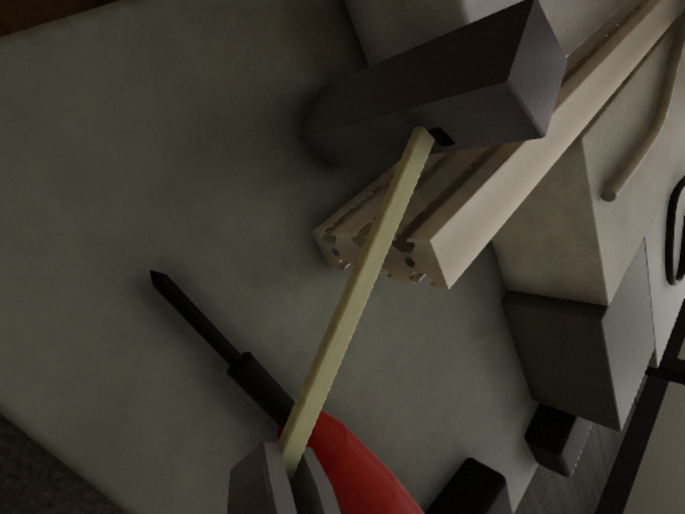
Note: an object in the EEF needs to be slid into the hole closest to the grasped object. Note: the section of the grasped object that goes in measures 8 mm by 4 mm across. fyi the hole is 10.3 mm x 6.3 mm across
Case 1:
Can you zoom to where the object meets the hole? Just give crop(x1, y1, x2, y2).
crop(360, 70, 500, 210)
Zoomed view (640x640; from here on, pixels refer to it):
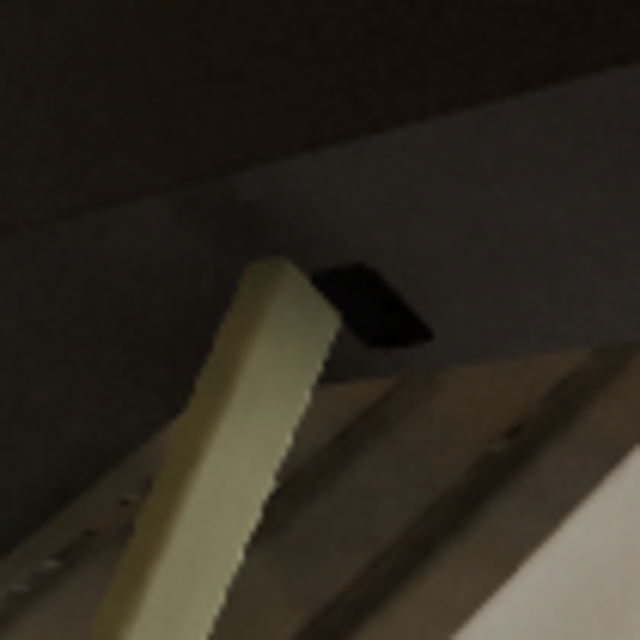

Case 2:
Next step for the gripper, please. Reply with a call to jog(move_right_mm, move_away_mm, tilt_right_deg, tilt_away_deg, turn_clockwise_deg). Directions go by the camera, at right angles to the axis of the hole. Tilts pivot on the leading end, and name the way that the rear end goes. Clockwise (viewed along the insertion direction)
jog(5.6, 4.4, 3, -1, 1)

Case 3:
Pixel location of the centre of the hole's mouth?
(370, 308)

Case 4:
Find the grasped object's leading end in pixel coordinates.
(297, 286)

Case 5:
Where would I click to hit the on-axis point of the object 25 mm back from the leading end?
(169, 586)

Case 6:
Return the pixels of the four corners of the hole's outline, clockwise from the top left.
(298, 274), (367, 260), (440, 341), (372, 352)

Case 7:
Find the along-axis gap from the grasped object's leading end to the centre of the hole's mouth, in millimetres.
3 mm

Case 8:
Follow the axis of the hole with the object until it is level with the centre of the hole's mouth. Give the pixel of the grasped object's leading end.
(309, 254)

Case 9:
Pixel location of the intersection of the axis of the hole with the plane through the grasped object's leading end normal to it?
(358, 339)

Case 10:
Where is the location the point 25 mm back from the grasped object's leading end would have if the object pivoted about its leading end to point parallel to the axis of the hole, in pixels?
(186, 589)

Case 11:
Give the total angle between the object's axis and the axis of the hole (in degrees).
3°
